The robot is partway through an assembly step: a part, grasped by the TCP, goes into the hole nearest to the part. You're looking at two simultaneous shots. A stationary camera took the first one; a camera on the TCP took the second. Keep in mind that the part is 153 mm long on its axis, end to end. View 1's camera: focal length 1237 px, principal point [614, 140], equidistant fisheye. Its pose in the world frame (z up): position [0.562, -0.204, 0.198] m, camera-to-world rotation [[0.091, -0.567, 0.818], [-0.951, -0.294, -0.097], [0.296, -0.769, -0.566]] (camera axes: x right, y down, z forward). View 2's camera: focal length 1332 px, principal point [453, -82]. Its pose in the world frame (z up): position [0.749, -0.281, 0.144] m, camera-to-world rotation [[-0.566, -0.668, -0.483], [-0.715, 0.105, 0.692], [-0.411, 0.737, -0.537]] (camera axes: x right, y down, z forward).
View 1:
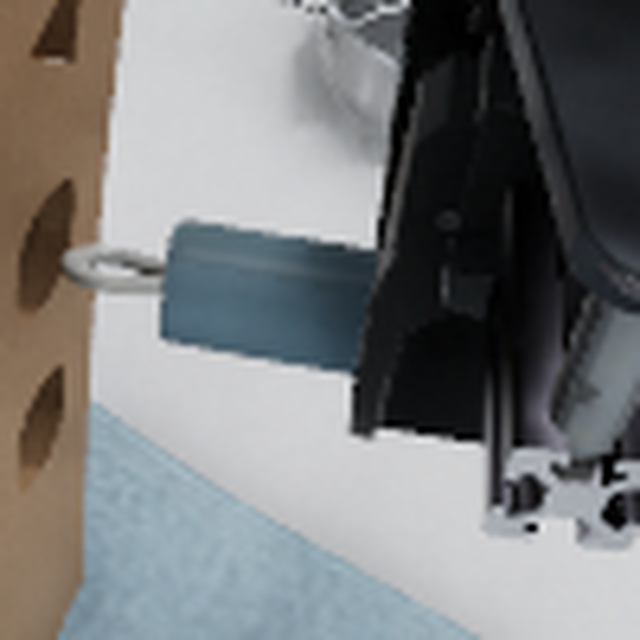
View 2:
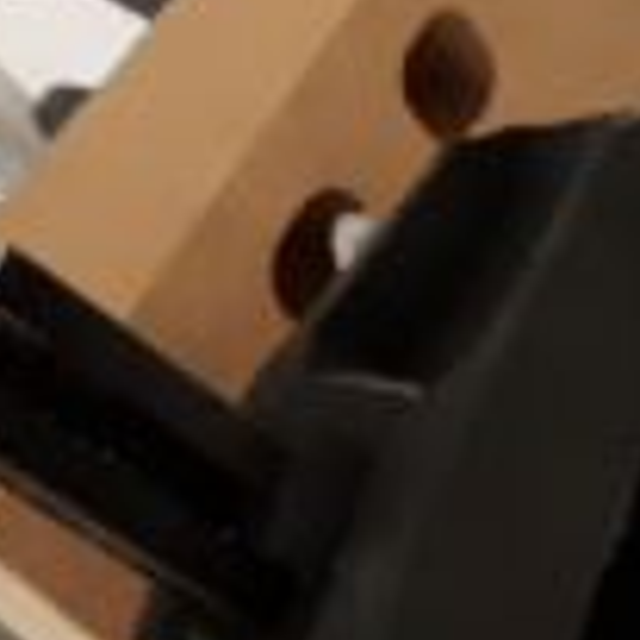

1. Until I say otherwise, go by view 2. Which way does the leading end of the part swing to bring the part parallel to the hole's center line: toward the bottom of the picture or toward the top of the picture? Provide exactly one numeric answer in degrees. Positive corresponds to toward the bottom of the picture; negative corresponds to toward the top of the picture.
-3

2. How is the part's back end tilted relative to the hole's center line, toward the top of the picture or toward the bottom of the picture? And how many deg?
3 degrees up
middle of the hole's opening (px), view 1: [46, 252]
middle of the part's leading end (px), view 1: [61, 259]
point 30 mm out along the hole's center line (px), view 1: [290, 334]
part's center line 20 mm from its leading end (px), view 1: [230, 291]
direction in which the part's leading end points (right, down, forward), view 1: [-0.96, -0.18, -0.21]
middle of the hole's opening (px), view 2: [330, 264]
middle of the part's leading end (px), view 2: [343, 265]
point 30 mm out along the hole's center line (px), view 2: [524, 286]
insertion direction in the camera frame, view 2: [-0.71, 0.10, 0.69]
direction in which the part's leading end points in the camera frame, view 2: [-0.61, 0.19, 0.77]
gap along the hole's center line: 2 mm
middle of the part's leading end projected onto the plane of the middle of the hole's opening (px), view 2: [331, 263]
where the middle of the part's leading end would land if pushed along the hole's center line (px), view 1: [45, 253]
